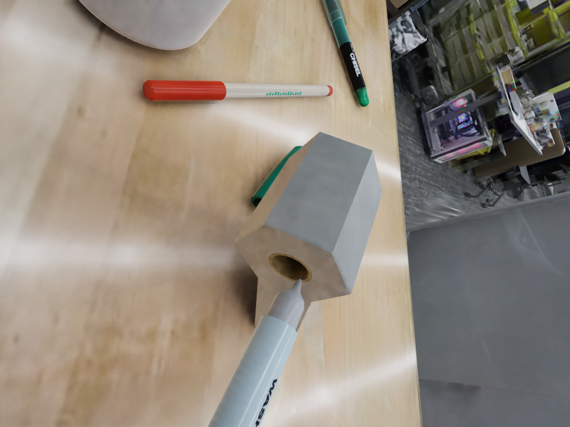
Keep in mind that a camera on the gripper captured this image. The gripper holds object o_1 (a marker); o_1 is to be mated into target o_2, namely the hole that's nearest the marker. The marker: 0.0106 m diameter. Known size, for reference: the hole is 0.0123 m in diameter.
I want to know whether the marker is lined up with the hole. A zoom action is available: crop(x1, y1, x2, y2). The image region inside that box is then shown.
crop(190, 197, 420, 427)
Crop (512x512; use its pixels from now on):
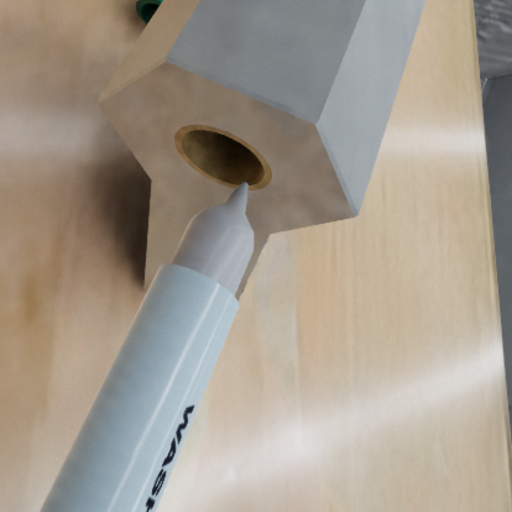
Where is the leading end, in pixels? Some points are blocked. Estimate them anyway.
(245, 183)
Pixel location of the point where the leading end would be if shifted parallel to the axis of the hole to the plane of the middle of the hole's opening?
(253, 165)
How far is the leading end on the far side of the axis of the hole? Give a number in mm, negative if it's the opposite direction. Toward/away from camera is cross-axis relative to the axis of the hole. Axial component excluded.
-2
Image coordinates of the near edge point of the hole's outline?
(230, 137)
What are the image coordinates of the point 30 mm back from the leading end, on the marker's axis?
(138, 418)
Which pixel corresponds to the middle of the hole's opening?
(222, 158)
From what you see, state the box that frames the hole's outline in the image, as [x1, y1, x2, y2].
[181, 130, 264, 185]
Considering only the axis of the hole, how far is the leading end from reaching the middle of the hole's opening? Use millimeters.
3 mm
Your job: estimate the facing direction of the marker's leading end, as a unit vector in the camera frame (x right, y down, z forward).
[0.41, -0.71, 0.57]
